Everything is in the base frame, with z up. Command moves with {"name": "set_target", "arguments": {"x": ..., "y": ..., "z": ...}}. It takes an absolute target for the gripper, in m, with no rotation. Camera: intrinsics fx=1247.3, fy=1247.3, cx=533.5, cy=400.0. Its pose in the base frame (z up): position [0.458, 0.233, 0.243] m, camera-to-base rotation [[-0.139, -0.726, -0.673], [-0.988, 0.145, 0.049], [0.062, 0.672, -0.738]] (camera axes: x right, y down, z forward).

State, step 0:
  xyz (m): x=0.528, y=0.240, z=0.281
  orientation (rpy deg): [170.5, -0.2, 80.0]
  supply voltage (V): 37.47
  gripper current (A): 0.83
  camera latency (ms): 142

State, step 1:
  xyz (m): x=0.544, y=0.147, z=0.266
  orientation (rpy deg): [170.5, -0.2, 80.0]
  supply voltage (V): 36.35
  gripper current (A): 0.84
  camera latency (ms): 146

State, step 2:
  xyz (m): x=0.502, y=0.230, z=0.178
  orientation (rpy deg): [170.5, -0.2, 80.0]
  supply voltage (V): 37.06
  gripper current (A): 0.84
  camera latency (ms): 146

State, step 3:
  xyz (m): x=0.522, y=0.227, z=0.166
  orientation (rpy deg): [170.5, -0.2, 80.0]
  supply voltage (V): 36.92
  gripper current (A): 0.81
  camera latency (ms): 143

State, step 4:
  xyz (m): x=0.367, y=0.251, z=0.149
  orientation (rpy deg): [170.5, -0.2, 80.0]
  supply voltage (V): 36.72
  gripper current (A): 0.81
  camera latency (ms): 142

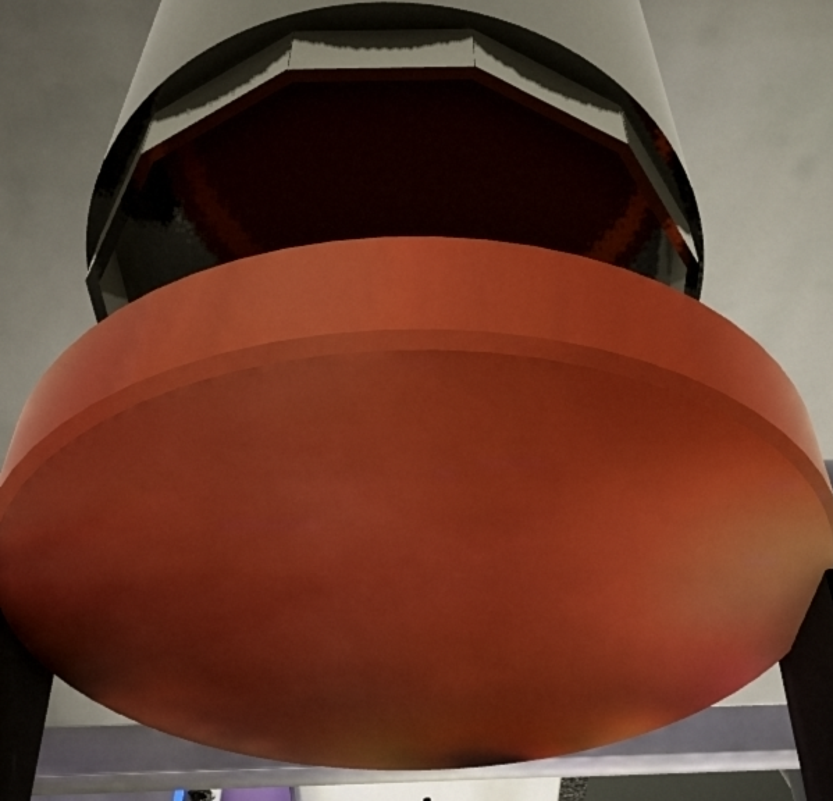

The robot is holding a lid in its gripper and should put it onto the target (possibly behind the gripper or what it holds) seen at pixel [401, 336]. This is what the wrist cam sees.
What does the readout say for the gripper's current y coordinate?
0.251
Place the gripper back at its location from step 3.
{"name": "set_target", "arguments": {"x": 0.522, "y": 0.227, "z": 0.166}}
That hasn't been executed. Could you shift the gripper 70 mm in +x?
{"name": "set_target", "arguments": {"x": 0.437, "y": 0.251, "z": 0.149}}
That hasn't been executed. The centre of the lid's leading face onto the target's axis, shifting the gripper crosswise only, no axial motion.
{"name": "set_target", "arguments": {"x": 0.366, "y": 0.254, "z": 0.149}}
